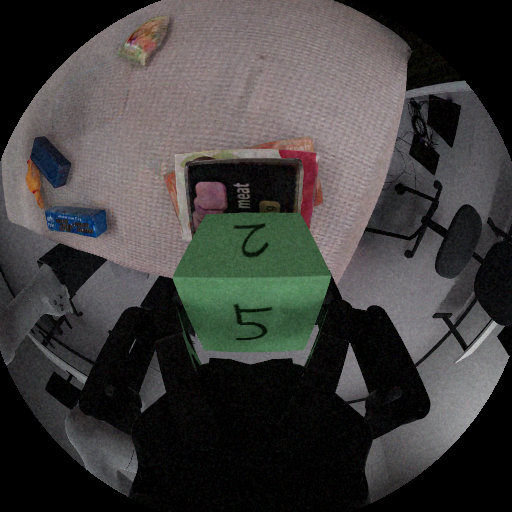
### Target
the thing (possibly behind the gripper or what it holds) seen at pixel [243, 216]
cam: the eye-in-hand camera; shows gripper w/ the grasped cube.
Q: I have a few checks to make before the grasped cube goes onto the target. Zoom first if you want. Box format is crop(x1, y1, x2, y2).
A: crop(150, 100, 420, 370)
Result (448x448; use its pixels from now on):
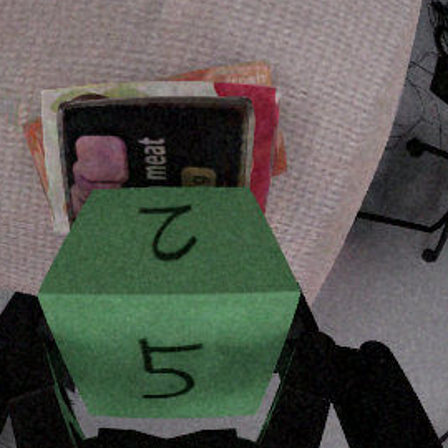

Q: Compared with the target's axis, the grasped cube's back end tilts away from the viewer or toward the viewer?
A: Away

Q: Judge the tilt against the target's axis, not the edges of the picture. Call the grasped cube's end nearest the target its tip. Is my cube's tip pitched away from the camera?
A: No.

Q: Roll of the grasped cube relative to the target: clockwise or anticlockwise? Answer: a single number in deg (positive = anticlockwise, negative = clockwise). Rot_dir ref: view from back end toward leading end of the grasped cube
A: 0.5

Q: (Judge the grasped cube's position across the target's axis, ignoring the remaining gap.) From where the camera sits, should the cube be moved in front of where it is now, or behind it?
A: in front

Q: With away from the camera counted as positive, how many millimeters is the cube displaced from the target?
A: 27.2 mm

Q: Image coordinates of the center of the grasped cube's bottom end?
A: [172, 252]

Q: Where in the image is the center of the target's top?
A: [154, 193]

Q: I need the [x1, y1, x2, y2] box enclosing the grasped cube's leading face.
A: [92, 186, 249, 304]

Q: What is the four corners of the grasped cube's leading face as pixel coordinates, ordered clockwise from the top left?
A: [92, 189], [249, 186], [235, 303], [112, 304]

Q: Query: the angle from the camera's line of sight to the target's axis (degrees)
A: 18.8°

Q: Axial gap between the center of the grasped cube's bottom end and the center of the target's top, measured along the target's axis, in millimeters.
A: 6.3 mm

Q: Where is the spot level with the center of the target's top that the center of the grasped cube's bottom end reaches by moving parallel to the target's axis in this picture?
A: [172, 246]

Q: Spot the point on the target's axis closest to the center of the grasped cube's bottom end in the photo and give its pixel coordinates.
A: [153, 197]

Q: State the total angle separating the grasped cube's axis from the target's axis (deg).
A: 5.0°
